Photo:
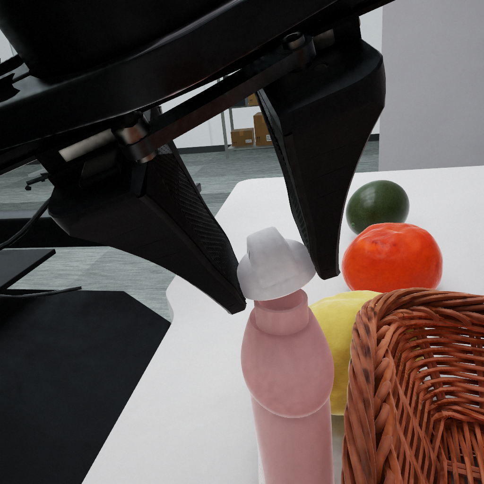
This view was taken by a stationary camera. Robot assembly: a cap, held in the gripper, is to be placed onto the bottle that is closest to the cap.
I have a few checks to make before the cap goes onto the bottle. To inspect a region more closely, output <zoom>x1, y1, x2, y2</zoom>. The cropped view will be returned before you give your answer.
<zoom>220, 200, 350, 330</zoom>
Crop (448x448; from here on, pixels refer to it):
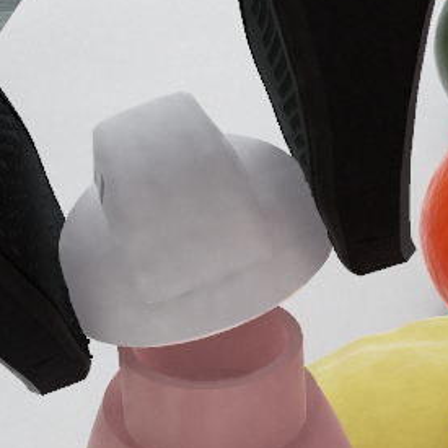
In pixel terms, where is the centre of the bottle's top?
x=208, y=337
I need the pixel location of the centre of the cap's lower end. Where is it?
x=204, y=278
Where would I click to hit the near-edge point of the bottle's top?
x=212, y=389
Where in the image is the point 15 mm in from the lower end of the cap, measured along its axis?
x=157, y=149
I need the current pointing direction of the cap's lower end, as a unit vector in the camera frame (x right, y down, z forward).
[0.34, 0.89, 0.29]
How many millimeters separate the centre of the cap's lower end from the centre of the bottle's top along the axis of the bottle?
5 mm
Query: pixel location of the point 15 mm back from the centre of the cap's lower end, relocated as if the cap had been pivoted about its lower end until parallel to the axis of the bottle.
x=194, y=146
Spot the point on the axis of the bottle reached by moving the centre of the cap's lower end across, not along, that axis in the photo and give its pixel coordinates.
x=205, y=298
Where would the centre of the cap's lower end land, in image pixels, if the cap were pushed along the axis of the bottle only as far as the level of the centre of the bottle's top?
x=207, y=317
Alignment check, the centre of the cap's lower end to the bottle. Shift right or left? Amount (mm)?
0 mm
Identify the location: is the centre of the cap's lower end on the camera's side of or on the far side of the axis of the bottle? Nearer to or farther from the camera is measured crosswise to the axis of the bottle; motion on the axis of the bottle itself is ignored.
far side
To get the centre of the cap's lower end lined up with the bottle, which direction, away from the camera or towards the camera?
towards
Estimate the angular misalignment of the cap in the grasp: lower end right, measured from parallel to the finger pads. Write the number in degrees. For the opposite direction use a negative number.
-2.4
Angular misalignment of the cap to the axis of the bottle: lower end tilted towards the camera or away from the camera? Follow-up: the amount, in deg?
towards, 4.1°
